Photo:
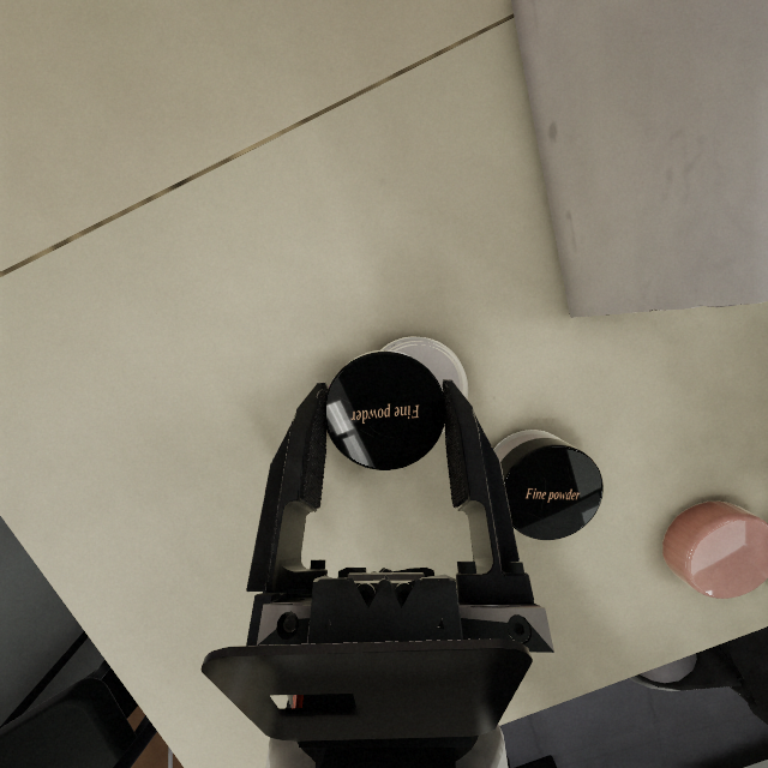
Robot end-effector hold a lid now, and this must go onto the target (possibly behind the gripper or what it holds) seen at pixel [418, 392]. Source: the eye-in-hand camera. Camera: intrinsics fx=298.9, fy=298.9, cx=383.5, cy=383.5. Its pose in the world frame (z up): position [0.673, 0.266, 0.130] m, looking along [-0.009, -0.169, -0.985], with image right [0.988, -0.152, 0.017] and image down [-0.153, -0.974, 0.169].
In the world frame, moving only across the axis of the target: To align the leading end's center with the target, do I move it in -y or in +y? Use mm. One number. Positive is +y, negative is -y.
3.1

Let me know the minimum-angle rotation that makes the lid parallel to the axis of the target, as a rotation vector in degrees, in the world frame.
[0, 0, 0]

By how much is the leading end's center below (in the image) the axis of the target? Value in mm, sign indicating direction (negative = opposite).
5.6

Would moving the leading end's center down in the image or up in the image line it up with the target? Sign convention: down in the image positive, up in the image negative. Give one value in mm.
-5.6

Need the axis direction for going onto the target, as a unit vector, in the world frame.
[0.00, 0.00, -1.00]

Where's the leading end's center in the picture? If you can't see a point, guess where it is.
[384, 406]

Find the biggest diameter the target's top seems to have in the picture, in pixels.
102 px

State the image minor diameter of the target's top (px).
98 px

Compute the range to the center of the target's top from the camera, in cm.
14.4 cm

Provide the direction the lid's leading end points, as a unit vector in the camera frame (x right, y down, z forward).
[-0.01, -0.16, 0.99]

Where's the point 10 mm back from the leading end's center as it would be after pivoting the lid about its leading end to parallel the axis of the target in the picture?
[385, 412]

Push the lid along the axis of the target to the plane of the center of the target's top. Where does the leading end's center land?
[384, 403]

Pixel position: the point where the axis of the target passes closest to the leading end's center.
[419, 394]
